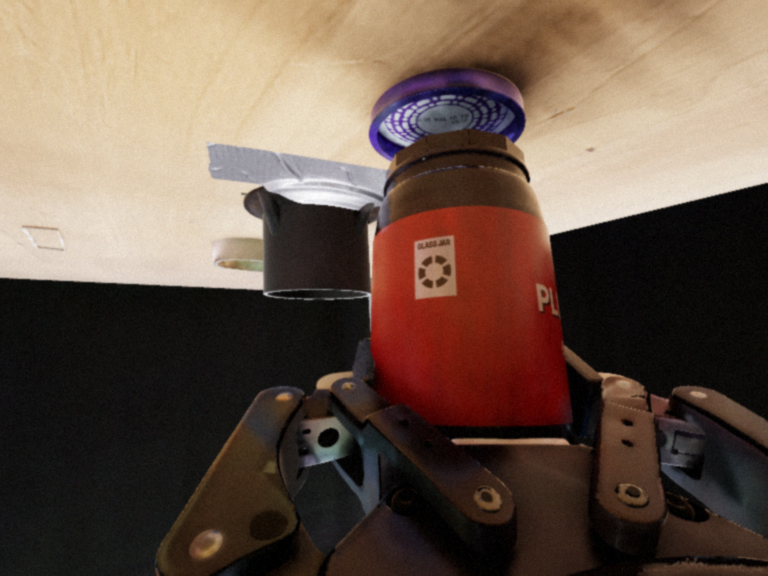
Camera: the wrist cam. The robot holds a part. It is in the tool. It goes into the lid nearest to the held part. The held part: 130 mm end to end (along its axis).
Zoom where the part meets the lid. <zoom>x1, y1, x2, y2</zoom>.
<zoom>260, 70, 720, 530</zoom>
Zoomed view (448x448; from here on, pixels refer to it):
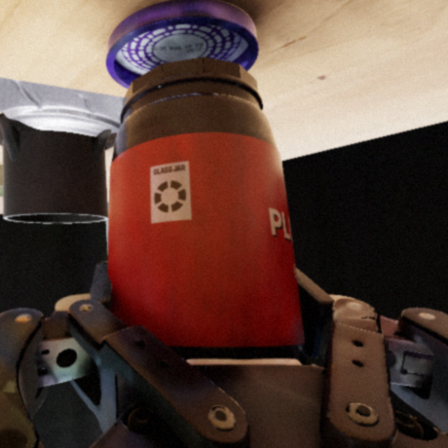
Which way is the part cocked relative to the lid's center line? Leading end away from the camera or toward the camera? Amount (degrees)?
9.2° away
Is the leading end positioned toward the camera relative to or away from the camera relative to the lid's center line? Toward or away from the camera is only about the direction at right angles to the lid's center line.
Away
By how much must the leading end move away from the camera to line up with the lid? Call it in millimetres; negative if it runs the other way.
-5.2
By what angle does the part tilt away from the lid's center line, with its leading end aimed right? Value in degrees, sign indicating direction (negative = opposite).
-0.8
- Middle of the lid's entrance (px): (179, 64)
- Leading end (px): (188, 99)
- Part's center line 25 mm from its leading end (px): (190, 149)
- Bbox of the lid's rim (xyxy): [114, 24, 249, 92]
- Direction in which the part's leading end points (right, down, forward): [0.00, -0.96, 0.27]
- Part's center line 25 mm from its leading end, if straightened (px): (189, 152)
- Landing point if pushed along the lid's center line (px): (186, 69)
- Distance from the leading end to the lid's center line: 6.1 mm
